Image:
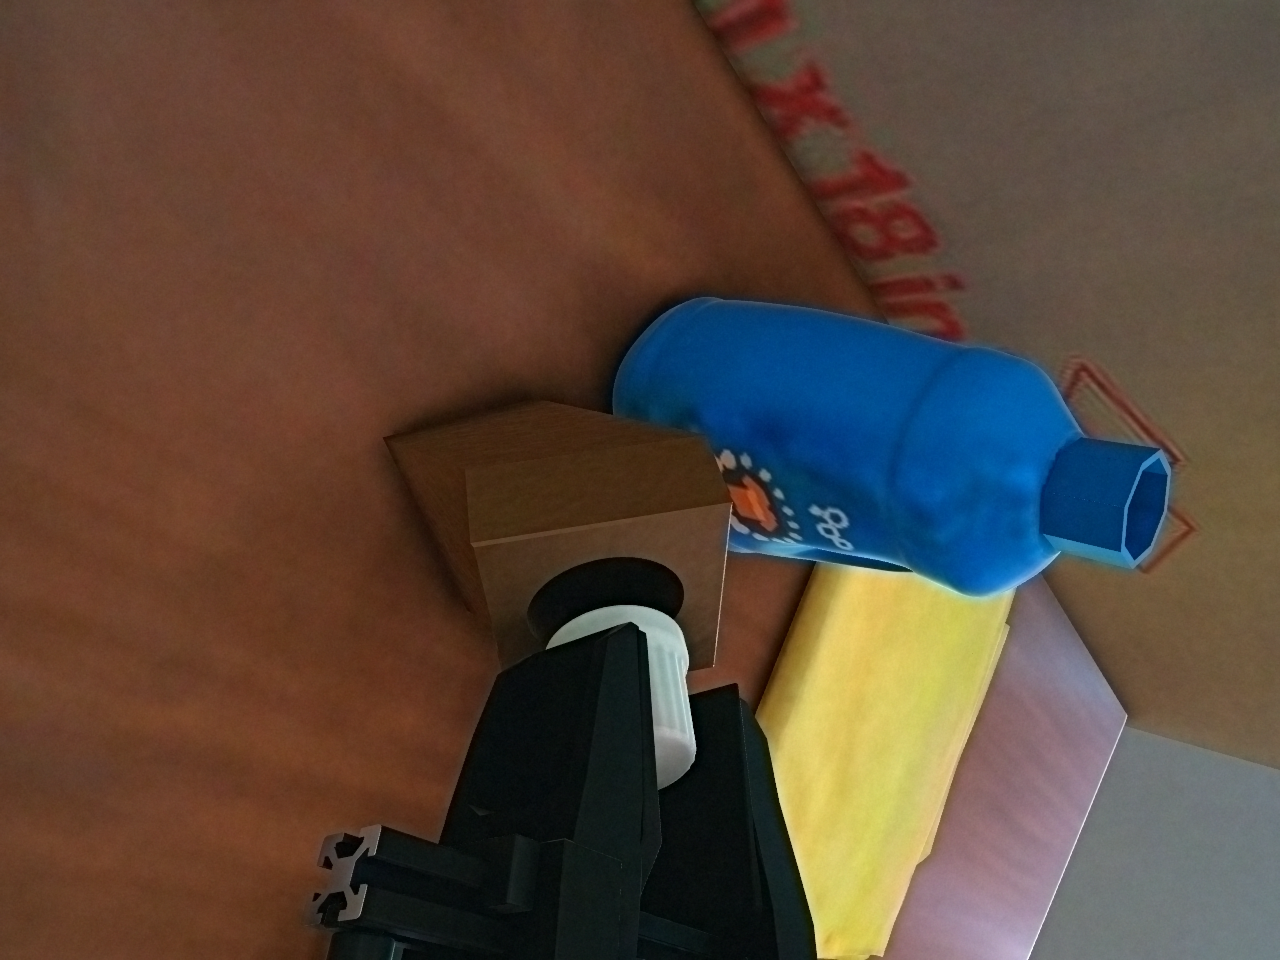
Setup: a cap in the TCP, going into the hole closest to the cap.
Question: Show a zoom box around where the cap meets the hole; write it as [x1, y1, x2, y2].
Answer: [490, 520, 750, 780]
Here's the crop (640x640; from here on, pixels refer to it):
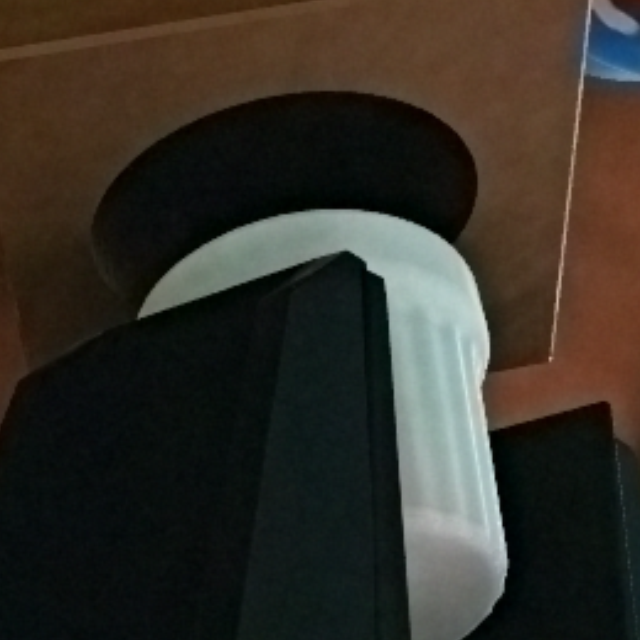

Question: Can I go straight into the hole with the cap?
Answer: Not yet. Tilt the cap's back end 4° to the far side, pivoting on its leading end. Move the cap 6.2 mm to the near side. Then push it straight in.
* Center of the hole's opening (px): (287, 219)
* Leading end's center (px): (305, 317)
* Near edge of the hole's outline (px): (261, 98)
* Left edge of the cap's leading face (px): (133, 352)
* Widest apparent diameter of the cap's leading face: 347 px
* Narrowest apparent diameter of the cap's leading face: 212 px
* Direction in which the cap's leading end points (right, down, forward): [-0.17, -0.65, 0.74]
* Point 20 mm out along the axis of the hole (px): (338, 461)
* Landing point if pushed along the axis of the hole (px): (294, 266)
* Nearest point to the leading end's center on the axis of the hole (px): (298, 270)
